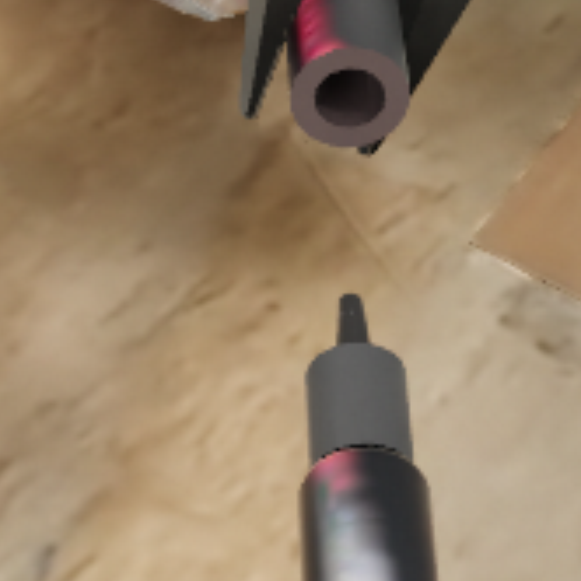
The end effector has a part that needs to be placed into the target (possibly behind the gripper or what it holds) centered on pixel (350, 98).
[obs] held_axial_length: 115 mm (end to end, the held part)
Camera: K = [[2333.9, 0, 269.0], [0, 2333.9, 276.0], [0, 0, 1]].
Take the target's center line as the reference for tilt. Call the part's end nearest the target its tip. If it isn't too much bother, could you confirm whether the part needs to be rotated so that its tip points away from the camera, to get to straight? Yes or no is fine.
Yes

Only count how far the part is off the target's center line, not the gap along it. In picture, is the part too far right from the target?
No

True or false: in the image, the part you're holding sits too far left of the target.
True

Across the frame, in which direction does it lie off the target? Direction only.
left

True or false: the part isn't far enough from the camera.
False

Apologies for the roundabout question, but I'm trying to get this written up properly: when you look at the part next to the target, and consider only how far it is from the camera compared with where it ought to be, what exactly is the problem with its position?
It's too far from the camera
